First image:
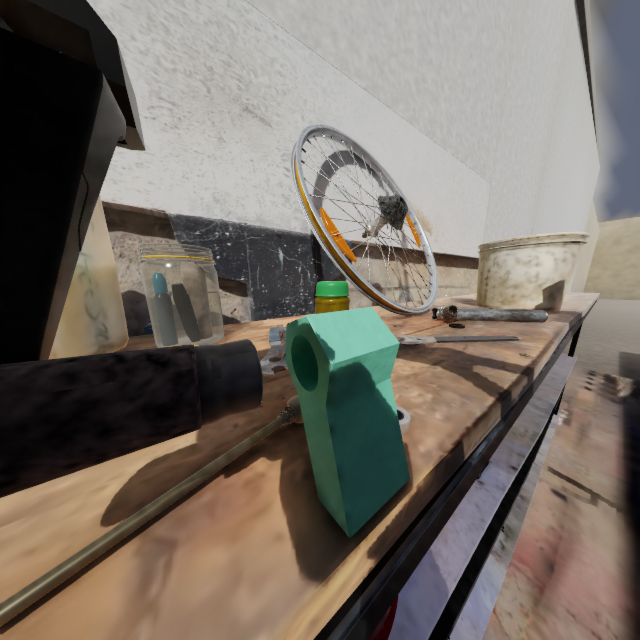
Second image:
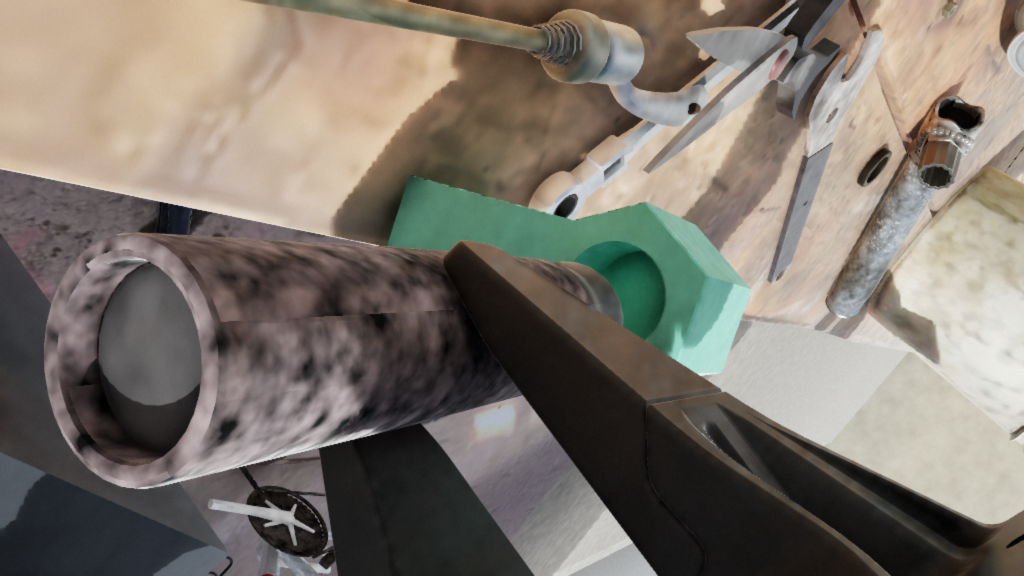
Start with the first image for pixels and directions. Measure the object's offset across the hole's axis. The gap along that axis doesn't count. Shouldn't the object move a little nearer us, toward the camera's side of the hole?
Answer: No

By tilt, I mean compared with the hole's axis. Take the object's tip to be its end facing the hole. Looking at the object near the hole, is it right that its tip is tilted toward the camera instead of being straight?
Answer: No

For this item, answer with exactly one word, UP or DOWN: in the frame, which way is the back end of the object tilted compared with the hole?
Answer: UP

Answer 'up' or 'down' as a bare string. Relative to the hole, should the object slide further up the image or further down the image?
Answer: down
